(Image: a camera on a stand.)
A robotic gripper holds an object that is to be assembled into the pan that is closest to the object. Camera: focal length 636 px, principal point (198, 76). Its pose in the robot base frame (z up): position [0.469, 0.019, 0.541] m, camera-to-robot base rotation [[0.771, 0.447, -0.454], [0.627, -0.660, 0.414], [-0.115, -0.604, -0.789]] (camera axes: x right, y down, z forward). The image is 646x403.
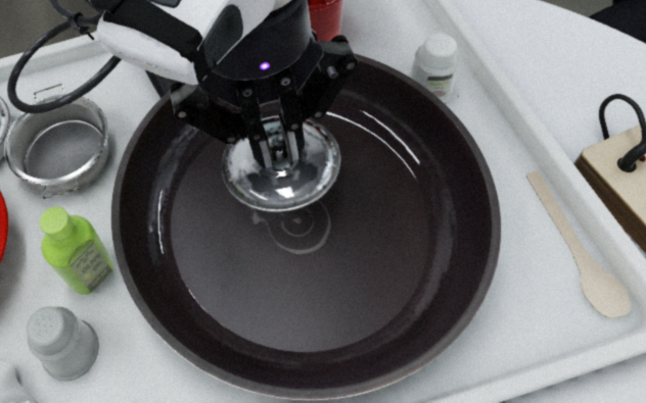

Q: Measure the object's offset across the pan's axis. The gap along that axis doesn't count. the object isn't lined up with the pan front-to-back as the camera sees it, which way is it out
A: back, away from the camera

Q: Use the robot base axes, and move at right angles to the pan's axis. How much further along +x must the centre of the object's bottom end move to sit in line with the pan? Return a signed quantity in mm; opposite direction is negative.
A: +15.6

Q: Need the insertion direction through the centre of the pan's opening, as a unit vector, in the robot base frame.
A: [0.00, 0.00, -1.00]

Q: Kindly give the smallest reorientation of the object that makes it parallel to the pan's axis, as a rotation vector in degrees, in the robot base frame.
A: [1, 9, 0]

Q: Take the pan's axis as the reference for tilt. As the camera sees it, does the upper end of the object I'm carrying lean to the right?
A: No

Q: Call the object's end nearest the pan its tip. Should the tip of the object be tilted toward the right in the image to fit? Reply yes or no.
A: no

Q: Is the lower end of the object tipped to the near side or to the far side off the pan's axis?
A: near side

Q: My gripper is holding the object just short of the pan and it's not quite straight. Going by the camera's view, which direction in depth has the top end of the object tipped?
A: Away from the camera

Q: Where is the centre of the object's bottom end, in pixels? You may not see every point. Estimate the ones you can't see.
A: (280, 161)

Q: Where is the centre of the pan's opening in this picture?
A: (296, 190)

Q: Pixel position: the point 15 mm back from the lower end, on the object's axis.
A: (277, 150)

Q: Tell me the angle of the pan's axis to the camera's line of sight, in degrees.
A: 27

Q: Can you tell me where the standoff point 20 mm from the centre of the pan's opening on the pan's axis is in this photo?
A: (296, 178)

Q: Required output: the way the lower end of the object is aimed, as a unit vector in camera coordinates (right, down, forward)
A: [0.22, 0.69, 0.69]

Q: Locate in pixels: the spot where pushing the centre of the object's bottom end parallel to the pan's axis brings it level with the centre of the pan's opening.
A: (280, 180)
